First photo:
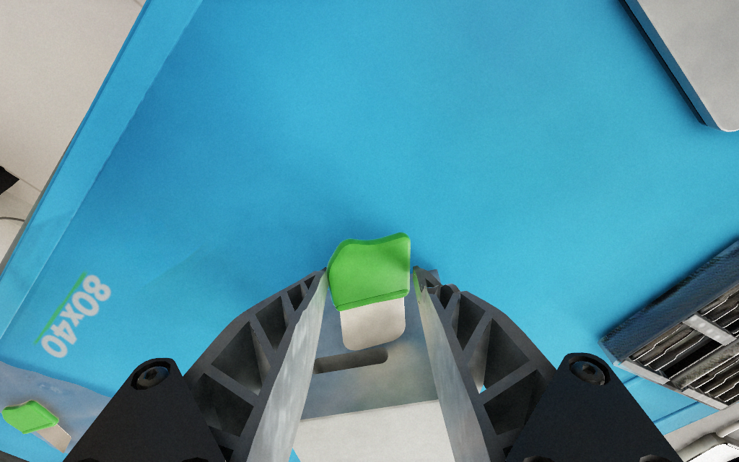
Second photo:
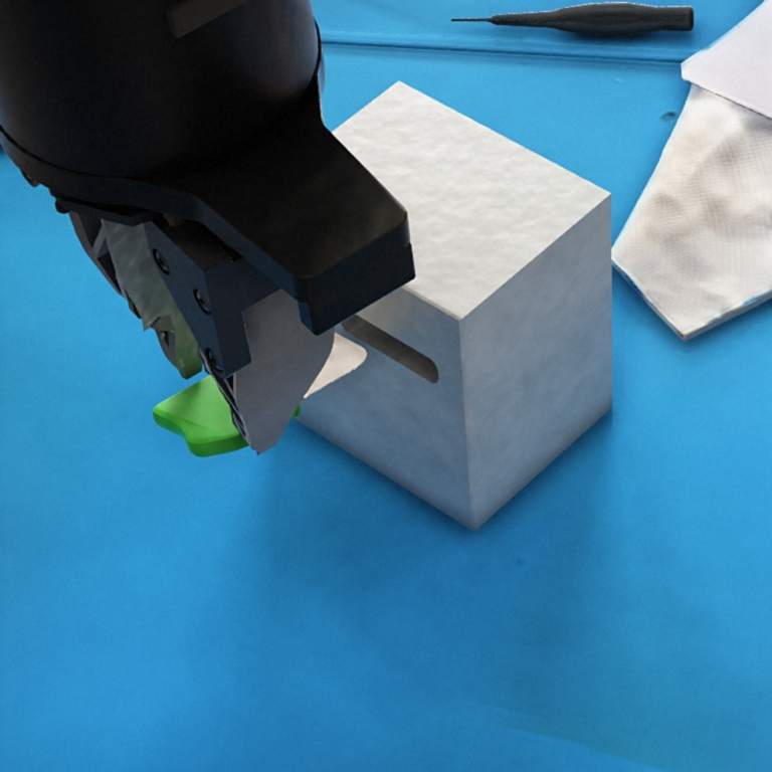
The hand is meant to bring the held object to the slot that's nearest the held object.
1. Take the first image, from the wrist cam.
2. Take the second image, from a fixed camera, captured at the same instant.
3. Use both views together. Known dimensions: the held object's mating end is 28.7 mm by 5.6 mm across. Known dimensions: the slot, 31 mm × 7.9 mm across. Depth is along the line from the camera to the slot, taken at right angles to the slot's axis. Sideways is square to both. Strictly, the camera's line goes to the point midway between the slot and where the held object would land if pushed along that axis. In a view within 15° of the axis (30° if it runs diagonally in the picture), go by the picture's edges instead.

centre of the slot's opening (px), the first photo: [349, 360]
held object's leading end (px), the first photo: [375, 345]
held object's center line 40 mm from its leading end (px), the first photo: [368, 258]
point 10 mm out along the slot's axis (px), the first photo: [342, 342]
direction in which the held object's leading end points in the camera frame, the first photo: [0.07, 0.88, 0.47]
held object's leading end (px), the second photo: [346, 339]
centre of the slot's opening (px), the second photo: [388, 345]
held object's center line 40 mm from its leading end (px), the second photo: [207, 422]
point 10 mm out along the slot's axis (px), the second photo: [358, 369]
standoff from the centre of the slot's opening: 2.3 mm
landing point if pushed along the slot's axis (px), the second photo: [353, 333]
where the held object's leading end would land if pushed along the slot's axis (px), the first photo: [377, 349]
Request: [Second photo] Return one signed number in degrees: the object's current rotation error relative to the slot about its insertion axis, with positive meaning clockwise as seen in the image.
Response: -17
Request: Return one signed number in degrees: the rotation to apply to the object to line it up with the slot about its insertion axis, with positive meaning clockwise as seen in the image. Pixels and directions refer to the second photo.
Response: 17
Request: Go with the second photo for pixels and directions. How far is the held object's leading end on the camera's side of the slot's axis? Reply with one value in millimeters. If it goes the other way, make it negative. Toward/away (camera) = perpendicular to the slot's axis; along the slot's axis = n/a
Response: -9.2
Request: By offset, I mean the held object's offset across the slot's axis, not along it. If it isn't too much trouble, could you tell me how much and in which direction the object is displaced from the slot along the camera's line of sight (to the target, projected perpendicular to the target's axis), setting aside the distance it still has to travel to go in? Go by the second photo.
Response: 9.2 mm away from the camera
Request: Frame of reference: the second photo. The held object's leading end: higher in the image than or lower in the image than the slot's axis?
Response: higher
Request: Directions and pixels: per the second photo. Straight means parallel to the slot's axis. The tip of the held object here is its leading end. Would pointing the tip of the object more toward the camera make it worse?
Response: Yes
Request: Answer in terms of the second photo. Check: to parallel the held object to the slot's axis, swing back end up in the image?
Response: no
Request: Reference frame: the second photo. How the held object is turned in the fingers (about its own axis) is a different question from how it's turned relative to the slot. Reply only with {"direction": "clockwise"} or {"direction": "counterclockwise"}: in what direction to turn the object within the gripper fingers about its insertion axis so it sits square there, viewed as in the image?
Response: {"direction": "clockwise"}
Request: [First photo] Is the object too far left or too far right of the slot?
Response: right
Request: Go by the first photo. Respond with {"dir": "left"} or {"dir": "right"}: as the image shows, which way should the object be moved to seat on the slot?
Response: {"dir": "left"}
